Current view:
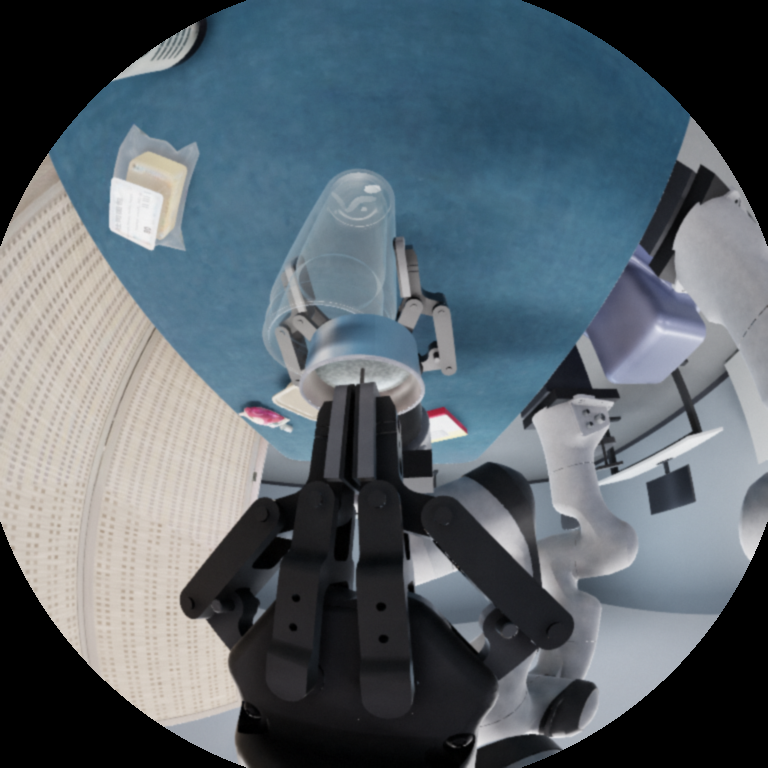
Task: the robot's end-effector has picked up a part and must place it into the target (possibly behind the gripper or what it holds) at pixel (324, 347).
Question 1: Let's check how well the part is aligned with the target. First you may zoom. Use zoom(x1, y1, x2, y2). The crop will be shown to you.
zoom(260, 150, 560, 450)
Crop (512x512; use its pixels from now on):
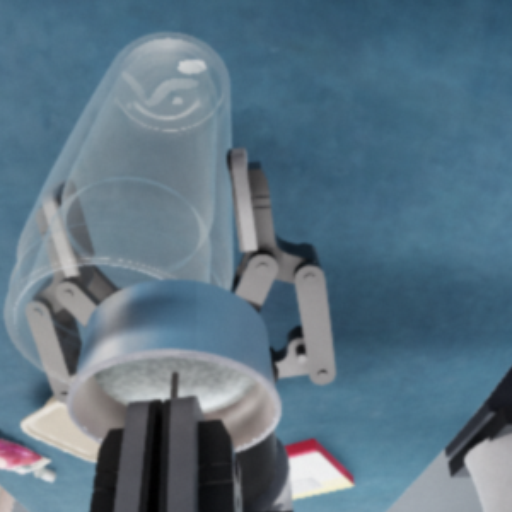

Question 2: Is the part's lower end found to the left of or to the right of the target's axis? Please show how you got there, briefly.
Leading end at [176, 343], target at [110, 337]
Gap along the axis ≈ 4.9 mm
Pushed straight in, it lands at [177, 329]
Its miss has a component of 65.6 px to the right
Scale that way ≈ 3.69 px/mm
Offset = 65.6 / 3.69 = 17.8 mm
Answer: right

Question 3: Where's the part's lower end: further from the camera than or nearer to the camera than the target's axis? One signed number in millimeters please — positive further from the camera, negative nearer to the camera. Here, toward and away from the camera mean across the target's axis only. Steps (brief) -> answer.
Leading end at [176, 343], target at [110, 337]
Gap along the axis ≈ 4.9 mm
Pushed straight in, it lands at [177, 329]
Its miss has a component of 16.1 px nearer to the camera
Scale that way ≈ 2.27 px/mm
Offset = 16.1 / 2.27 = 7.1 mm
Answer: -7.1

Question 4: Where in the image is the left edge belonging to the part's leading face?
[85, 334]

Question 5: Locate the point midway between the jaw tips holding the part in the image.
[171, 445]

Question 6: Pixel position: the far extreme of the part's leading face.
[165, 391]

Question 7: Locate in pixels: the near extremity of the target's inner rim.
[114, 266]

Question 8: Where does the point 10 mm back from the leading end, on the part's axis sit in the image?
[175, 375]

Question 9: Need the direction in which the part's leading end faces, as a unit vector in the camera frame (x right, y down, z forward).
[-0.01, -0.86, 0.52]
